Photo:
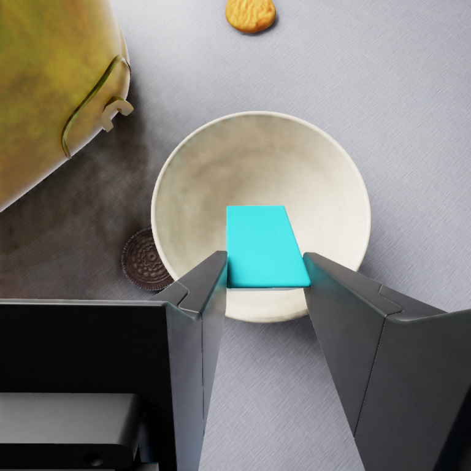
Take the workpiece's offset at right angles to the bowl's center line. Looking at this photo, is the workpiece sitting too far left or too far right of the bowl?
It's sitting too far left.
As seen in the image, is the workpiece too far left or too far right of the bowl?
Too far left
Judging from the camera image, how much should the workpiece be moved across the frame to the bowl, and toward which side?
4 mm toward the right
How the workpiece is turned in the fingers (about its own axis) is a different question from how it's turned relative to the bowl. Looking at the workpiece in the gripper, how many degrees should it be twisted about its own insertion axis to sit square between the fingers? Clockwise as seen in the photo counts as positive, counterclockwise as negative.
2°
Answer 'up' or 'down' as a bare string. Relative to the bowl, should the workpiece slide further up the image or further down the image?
up
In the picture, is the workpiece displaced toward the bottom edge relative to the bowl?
Yes
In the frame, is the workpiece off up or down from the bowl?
down
